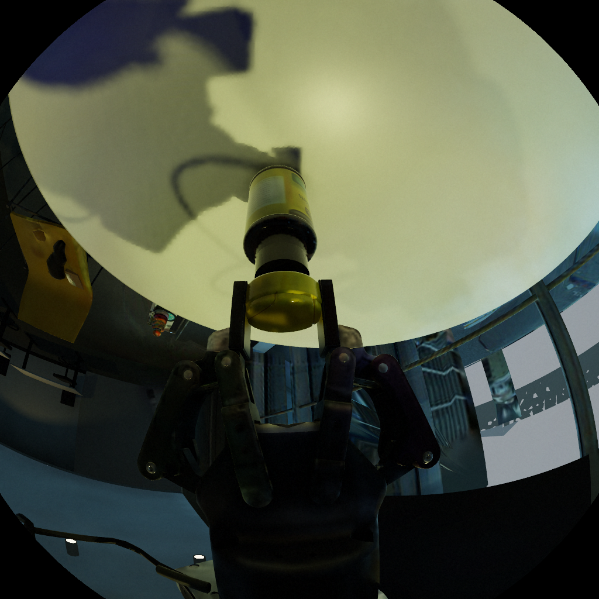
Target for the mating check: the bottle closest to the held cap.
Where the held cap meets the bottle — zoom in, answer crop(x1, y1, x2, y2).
crop(230, 220, 360, 350)
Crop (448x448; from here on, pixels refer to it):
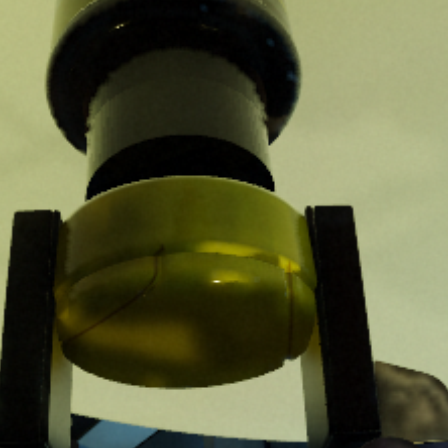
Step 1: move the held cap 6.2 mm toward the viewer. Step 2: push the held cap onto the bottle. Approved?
No. That move goes the wrong way. Tilt the held cap's tail end 5.4° toward the viewer, pivoting on its leading end. Move the held cap 6.2 mm away from the viewer. Then push it straight on.
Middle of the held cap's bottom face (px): (183,250)
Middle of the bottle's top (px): (180,201)
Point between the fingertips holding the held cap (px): (182,234)
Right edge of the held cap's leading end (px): (310,244)
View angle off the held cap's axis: 59.6°
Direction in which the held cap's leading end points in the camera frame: [-0.07, -0.88, 0.48]
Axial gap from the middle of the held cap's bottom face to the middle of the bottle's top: 15.0 mm
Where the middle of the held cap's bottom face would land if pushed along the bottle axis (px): (179,177)
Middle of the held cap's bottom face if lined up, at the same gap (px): (184,272)
